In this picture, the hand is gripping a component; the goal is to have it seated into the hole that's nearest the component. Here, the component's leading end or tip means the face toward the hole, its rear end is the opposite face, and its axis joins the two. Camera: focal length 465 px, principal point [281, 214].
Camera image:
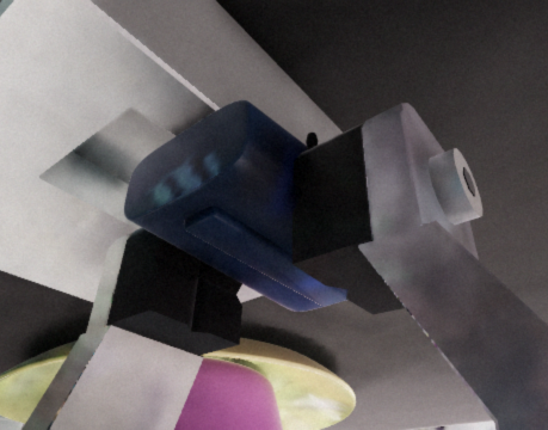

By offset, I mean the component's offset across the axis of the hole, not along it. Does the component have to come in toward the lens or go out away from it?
out
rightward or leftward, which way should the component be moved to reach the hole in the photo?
leftward
